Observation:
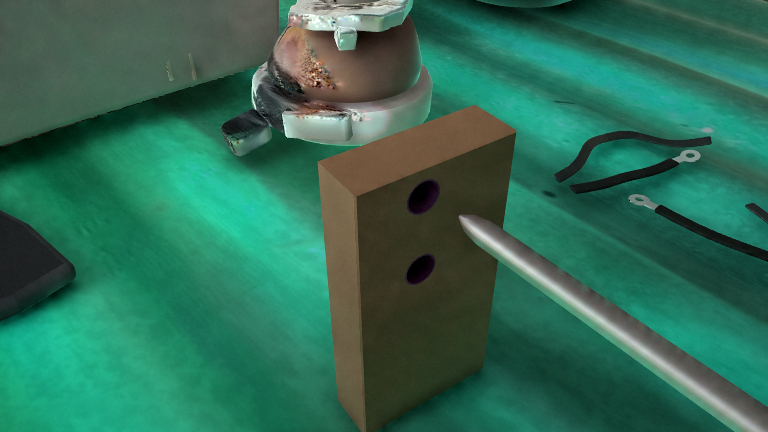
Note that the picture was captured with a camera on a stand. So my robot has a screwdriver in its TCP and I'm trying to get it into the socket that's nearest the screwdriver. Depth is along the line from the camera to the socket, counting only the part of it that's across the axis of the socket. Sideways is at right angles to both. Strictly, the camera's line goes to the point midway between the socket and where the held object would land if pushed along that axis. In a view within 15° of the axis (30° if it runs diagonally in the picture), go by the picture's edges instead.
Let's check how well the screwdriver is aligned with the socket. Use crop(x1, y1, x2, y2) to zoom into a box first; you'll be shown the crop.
crop(390, 110, 580, 300)
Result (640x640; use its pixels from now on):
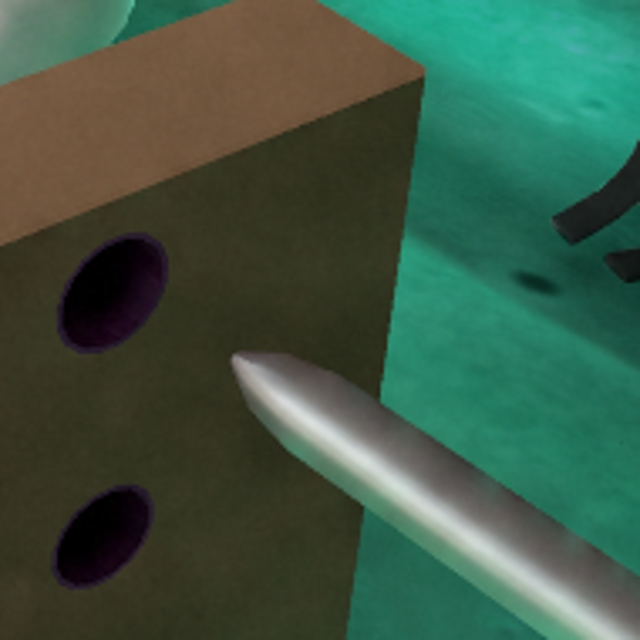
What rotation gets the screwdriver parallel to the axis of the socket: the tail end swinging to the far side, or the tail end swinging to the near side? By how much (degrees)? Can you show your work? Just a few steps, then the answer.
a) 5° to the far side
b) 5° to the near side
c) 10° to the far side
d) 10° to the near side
If it were straight, the screwdriver would be seen about 55° from end-on
It's seen about 50° from end-on
Its tail end leans 55 - 50 = 5° to the near side, so its leading end points to the far side
Answer: a
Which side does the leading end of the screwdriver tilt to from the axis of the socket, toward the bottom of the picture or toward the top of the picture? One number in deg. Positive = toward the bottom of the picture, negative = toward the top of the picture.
3
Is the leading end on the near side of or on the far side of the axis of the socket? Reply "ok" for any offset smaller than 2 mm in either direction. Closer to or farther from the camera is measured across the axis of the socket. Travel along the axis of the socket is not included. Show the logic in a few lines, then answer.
Leading end at (237, 359), socket at (113, 294)
Gap along the axis ≈ 10.4 mm
Pushed straight in, it lands at (140, 281)
Its miss has a component of 13.0 px to the far side
Scale that way ≈ 9.19 px/mm
Offset = 13.0 / 9.19 = 1.4 mm
Answer: ok
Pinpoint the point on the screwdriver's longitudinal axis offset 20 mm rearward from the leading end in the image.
(452, 509)
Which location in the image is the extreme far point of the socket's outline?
(143, 319)
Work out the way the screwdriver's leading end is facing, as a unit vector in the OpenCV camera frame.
[-0.55, -0.44, 0.71]
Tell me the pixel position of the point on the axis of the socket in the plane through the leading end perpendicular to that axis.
(209, 373)
